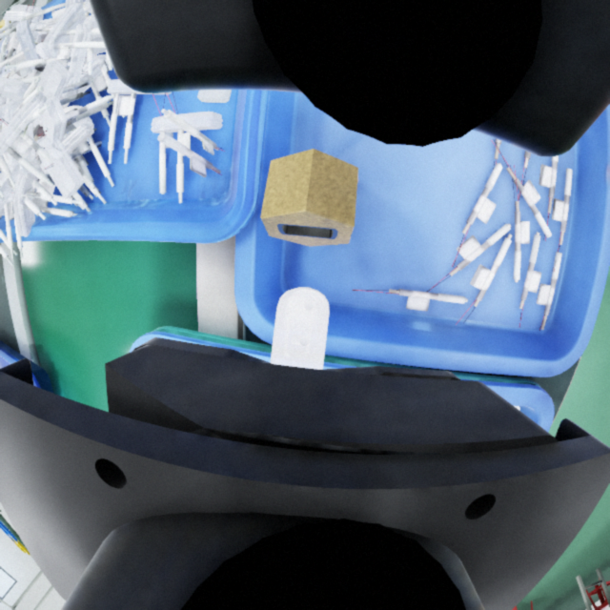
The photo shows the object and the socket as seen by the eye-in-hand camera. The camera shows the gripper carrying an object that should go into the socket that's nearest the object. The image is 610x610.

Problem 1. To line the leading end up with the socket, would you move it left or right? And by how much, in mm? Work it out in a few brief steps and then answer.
Leading end at (305, 288), socket at (307, 231)
Gap along the axis ≈ 28.0 mm
Pushed straight in, it lands at (312, 226)
Its miss has a component of 4.5 px right
Scale that way ≈ 2.21 px/mm
Offset = 4.5 / 2.21 = 2.0 mm
So: left, 2.0 mm
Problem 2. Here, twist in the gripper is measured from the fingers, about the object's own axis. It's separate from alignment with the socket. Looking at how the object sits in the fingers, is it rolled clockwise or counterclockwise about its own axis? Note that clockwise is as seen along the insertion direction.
clockwise
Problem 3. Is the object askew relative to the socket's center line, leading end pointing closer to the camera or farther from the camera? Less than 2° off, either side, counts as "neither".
neither
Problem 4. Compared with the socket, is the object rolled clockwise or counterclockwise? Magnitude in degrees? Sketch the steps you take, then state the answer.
Across its leading end, its midline runs from (292, 285) to (318, 290)
Matched to the socket, that would run from (291, 286) to (320, 289)
So it's rolled about 27° clockwise
So: clockwise, 27°
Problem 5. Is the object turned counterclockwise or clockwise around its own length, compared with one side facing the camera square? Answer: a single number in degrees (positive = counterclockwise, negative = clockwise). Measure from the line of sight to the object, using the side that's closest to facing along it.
-24
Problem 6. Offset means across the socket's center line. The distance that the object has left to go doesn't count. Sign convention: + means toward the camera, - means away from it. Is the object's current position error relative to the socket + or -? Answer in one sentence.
The error is +.
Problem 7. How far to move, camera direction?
7.9 mm away from the camera.
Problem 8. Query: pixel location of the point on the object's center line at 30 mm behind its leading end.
(297, 359)
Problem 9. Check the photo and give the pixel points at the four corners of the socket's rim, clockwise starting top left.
(281, 224), (333, 229), (332, 238), (284, 233)
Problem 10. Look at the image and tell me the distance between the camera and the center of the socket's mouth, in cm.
14.5 cm
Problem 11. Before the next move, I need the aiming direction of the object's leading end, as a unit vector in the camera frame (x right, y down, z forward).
[0.11, -0.99, 0.10]
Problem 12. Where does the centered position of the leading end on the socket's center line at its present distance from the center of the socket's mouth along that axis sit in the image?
(300, 290)
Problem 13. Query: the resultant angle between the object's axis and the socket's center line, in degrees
0°
